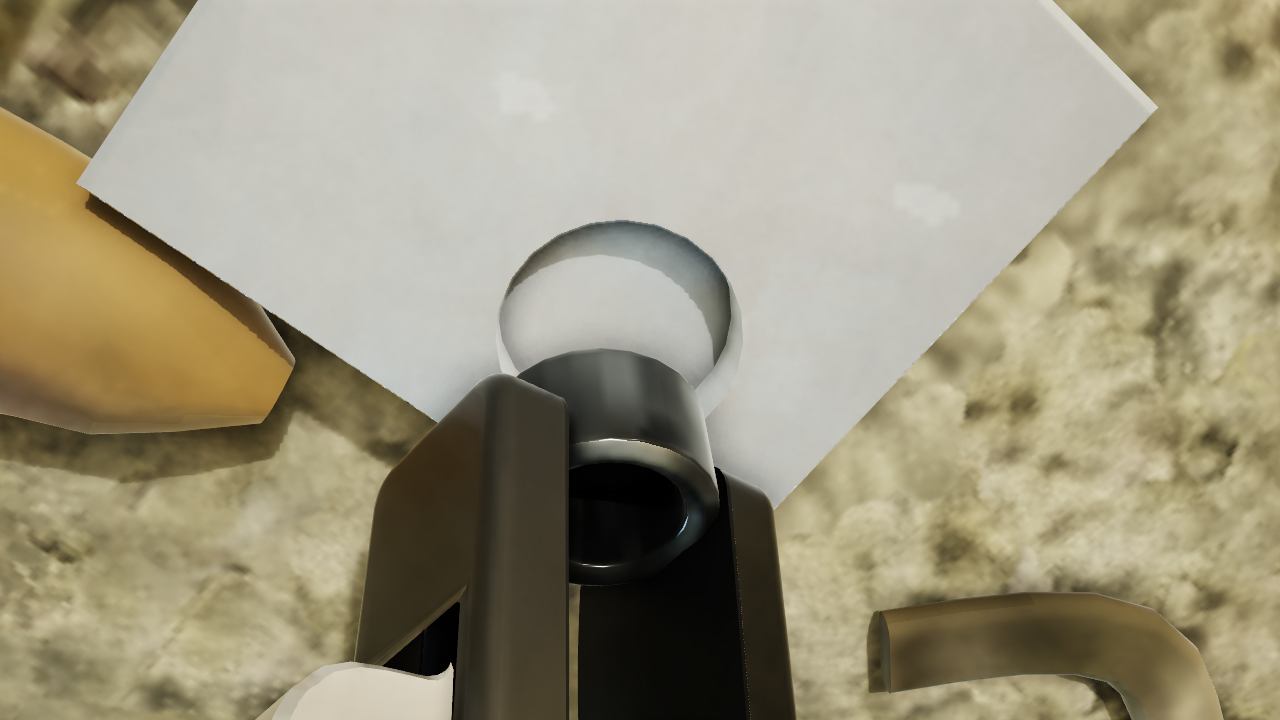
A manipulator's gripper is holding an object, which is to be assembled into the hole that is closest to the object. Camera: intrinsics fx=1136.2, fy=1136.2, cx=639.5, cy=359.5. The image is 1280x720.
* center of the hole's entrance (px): (621, 340)

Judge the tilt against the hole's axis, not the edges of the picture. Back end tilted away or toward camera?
away

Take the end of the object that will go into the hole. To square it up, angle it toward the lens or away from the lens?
Away from the lens
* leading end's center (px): (597, 423)

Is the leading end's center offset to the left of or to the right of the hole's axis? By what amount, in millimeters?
left, 3.5 mm

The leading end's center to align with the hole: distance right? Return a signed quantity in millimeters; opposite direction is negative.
3.5
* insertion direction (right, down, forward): [-0.09, -0.39, 0.92]
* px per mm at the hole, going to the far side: 9.6
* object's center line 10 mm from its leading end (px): (605, 506)
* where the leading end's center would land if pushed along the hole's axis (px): (594, 398)

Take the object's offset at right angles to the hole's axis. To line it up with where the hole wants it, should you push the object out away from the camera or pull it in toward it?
Pull in

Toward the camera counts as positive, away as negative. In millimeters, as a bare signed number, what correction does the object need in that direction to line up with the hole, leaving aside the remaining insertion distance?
5.7
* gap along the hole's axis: 5.5 mm
